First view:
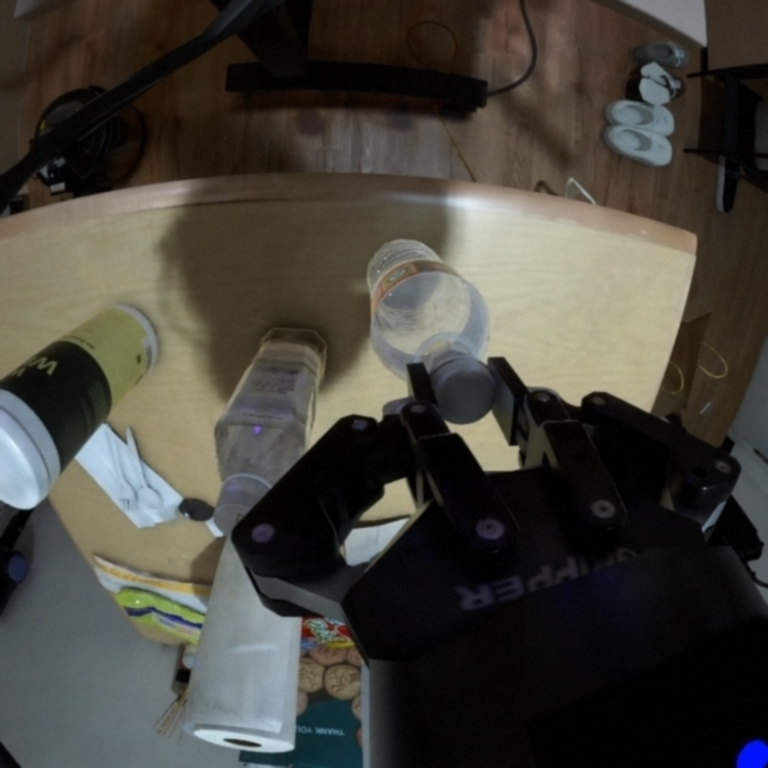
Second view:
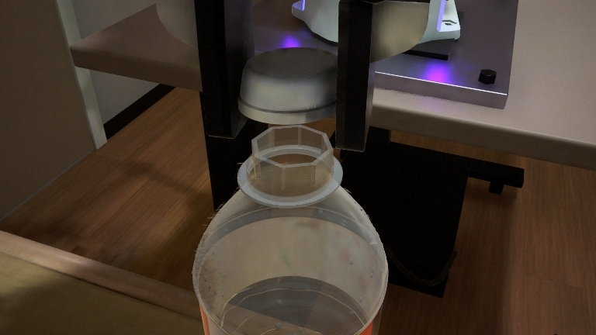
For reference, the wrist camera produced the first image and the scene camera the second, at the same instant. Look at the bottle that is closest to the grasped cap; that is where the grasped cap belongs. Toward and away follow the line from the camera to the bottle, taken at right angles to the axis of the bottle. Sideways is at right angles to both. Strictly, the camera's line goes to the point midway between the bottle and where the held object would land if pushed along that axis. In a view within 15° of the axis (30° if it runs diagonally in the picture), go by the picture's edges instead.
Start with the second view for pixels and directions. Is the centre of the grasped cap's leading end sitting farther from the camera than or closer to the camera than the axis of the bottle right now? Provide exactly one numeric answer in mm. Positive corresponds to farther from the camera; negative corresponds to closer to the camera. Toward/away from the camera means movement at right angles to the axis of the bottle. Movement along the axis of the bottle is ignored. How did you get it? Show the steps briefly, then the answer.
The second view: leading end at (292, 103), bottle at (291, 144)
The first view: leading end at (458, 386), bottle at (451, 371)
Let g be the gap along the axis, d the offset away from the second view's camera, and s the offset to the right in the second view
s ≈ 0.1 mm
In the second view it looks 11.1 mm out along the axis: 0.84 g + 0.54 d = 11.1
In the first view it looks 7.1 mm out along the axis: 0.49 g - 0.86 d + 0.13 s = 7.1
Solving: g = 13.5 mm, d = -0.5 mm
Final answer: -0.5
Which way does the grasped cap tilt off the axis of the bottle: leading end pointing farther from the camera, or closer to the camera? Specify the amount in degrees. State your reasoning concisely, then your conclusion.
Leading end at (292, 103)
10 mm back along its center line: (292, 68)
If it were straight, that would be at (292, 69)
The difference has a component of 1.2 px farther from the camera
At about 1.6 px/mm, that's 1.2 / 1.6 = 0.7 mm
Its tail end leans asin(0.7 / 10) = 4° that way, so its leading end points closer to the camera
Final answer: 4° closer
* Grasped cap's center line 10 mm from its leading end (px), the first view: (463, 397)
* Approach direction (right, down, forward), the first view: [-0.05, -0.47, 0.88]
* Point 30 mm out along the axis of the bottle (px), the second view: (291, 44)
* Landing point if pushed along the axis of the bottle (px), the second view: (292, 145)
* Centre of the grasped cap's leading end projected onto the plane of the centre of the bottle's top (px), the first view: (452, 372)
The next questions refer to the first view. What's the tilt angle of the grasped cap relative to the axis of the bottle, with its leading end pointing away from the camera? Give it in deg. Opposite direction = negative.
4
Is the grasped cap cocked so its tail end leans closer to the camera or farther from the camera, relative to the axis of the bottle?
Closer
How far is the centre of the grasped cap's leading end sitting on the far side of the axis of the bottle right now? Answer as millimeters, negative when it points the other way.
0.6
